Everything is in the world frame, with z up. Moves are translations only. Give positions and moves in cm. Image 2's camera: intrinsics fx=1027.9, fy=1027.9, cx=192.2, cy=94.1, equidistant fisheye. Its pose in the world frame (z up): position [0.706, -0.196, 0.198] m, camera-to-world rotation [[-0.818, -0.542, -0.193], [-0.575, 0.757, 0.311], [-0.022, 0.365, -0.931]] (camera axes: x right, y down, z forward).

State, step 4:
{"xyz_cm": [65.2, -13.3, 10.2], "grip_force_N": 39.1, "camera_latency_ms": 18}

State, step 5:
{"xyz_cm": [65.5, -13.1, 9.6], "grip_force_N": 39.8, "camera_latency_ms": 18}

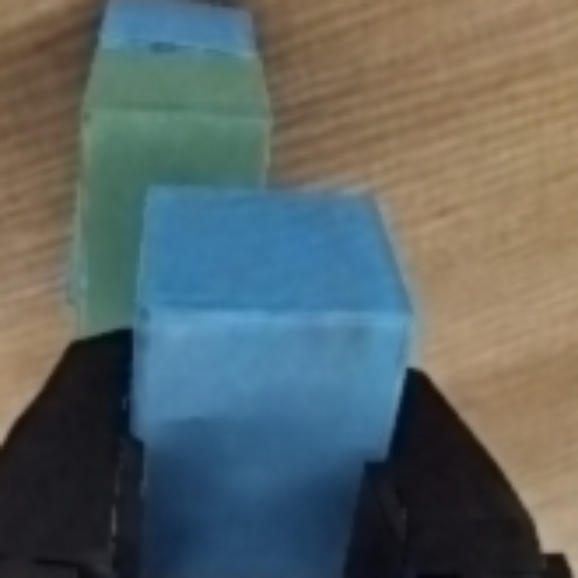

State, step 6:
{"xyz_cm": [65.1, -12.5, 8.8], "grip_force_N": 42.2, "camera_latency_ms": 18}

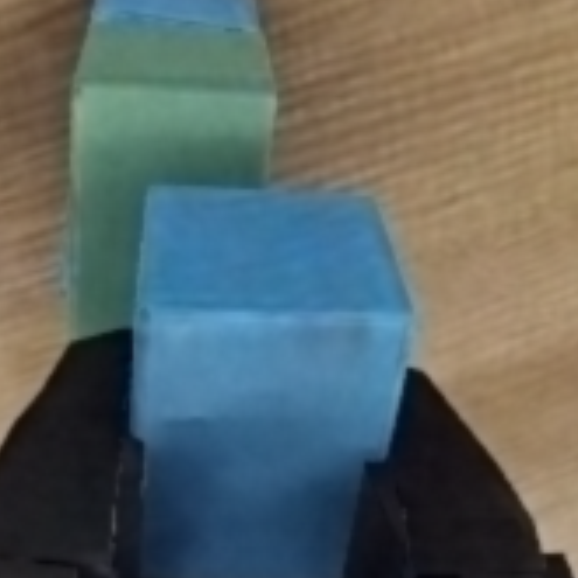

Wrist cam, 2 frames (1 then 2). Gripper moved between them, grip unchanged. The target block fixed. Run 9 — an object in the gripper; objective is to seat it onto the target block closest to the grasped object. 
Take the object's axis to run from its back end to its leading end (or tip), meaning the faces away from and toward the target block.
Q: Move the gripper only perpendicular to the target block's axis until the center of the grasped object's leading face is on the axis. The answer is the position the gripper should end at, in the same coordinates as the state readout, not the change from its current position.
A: [66.4, -12.2, 8.8]
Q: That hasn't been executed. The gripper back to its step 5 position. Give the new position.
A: [65.5, -13.1, 9.6]
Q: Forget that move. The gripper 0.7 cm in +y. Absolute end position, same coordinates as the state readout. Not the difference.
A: [65.1, -11.8, 8.8]
